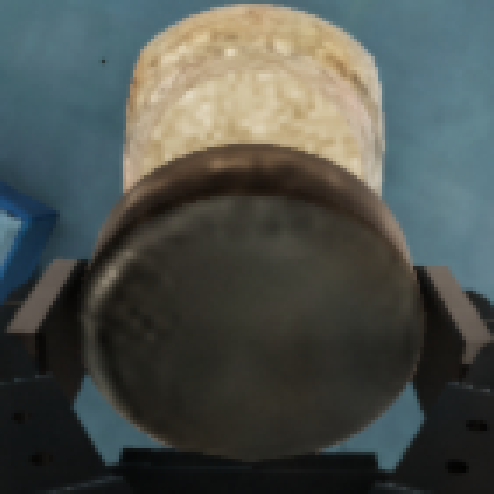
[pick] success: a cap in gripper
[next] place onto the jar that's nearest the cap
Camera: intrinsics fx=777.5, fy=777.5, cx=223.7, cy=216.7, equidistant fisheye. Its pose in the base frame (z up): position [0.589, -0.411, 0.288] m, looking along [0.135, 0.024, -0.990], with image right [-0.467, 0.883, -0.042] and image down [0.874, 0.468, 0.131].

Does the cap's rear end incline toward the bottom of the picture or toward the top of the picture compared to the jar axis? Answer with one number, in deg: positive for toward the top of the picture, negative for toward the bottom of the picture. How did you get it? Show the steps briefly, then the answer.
Leading end at (251, 288)
10 mm back along its center line: (250, 318)
If it were straight, that would be at (250, 300)
The difference has a component of 19.4 px toward the bottom of the picture
At about 5.03 px/mm, that's 19.4 / 5.03 = 3.9 mm
Its rear end leans asin(3.9 / 10) = 23° that way, so its leading end points toward the top of the picture
Final answer: -23
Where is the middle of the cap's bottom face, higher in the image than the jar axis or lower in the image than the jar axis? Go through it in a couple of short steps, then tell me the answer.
Leading end at (251, 288), jar at (252, 183)
Gap along the axis ≈ 32.1 mm
Pushed straight on, it lands at (252, 259)
Its miss has a component of 76.0 px toward the bottom of the picture
Scale that way ≈ 4.08 px/mm
Offset = 76.0 / 4.08 = 18.6 mm
Final answer: Lower
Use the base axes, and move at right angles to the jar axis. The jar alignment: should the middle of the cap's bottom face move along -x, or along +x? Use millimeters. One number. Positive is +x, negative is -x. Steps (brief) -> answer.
Move right ≈ 0.0 mm, along [-0.47, 0.88, 0.00]
Move toward the bottom of the picture ≈ -18.6 mm, along [0.88, 0.47, 0.00]
x: 0.0 × -0.47 + -18.6 × 0.88 = -16.4 mm
Final answer: -16.4
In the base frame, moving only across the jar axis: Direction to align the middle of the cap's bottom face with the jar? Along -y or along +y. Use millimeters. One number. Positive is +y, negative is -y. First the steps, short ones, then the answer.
Move right ≈ 0.0 mm, along [-0.47, 0.88, 0.00]
Move toward the bottom of the picture ≈ -18.6 mm, along [0.88, 0.47, 0.00]
y: 0.0 × 0.88 + -18.6 × 0.47 = -8.7 mm
Final answer: -8.7
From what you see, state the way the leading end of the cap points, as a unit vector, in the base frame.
[-0.34, -0.18, -0.92]
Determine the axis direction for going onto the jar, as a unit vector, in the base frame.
[0.00, 0.00, -1.00]
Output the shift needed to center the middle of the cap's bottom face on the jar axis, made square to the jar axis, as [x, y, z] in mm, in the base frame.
[-16.5, -8.7, 0.0]
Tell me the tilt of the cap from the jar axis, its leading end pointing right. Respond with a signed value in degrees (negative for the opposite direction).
0
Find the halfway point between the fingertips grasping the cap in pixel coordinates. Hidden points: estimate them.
(250, 309)
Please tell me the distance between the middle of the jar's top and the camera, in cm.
18.8 cm
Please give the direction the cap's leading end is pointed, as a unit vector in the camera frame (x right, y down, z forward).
[0.04, -0.50, 0.86]
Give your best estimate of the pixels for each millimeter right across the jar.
4.1
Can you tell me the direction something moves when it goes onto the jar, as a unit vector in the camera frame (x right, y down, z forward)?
[0.04, -0.13, 0.99]
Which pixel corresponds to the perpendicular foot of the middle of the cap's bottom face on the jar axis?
(251, 197)
